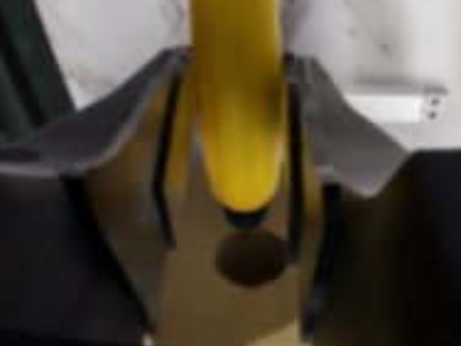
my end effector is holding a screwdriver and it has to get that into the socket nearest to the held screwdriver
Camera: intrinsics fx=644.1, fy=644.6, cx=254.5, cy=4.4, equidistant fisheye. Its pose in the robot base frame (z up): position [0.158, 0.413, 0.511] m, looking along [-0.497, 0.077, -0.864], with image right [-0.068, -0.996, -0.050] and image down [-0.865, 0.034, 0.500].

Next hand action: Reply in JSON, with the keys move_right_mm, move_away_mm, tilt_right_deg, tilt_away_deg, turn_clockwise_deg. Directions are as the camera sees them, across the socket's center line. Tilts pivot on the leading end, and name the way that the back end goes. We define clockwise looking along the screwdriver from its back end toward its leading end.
{"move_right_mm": 0.2, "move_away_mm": -0.3, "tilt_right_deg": -2, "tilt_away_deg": 5, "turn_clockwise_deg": 0}
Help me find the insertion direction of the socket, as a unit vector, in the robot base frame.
[-1.00, 0.00, 0.00]
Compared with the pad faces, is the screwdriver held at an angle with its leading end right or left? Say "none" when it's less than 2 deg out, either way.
none
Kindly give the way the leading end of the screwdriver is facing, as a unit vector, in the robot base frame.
[-1.00, 0.05, -0.09]
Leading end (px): (246, 219)
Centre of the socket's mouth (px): (251, 256)
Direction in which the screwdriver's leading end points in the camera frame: [0.03, 0.82, 0.57]
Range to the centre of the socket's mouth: 19.7 cm
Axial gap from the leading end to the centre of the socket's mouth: 17.0 mm
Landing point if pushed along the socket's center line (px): (250, 255)
